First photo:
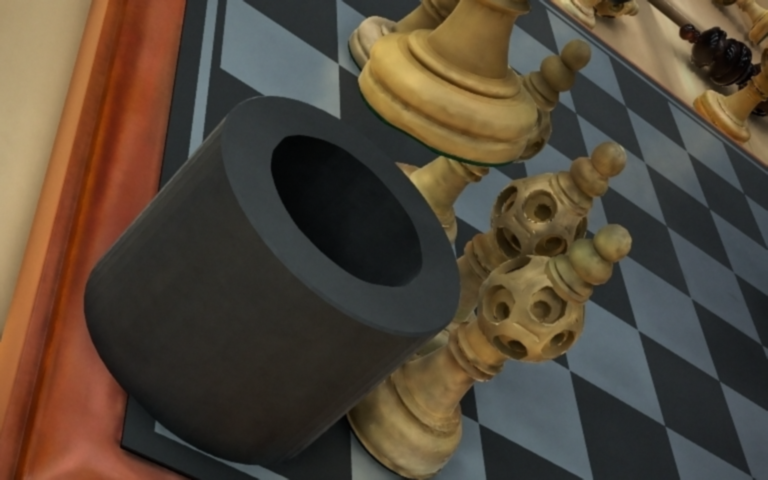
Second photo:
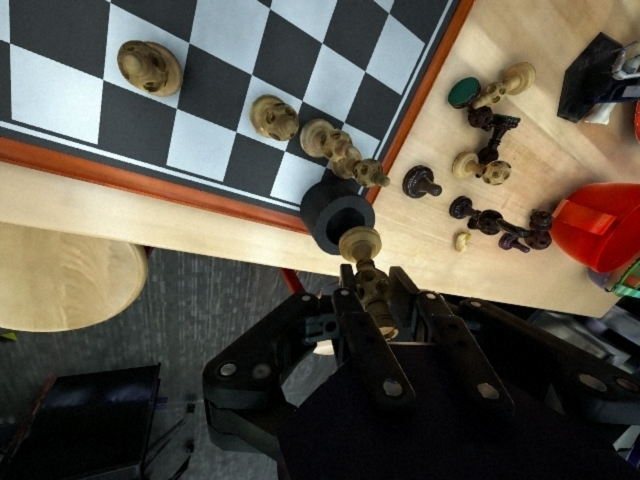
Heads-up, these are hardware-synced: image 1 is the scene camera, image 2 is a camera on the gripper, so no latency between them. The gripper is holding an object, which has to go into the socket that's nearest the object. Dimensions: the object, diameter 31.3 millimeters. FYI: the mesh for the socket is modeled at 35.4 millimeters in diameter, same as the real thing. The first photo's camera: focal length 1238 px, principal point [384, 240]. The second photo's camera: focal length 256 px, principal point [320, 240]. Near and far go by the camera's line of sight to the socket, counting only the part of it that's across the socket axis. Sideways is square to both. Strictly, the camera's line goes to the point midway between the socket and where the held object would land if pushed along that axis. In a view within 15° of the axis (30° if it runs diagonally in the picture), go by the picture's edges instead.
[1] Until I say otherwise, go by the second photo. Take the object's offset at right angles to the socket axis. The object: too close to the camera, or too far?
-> Too close
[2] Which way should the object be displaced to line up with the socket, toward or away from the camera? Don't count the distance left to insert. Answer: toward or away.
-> away
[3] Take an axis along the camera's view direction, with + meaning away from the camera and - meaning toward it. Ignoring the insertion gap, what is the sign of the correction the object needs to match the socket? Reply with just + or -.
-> +
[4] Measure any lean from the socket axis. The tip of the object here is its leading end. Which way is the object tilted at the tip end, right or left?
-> Right
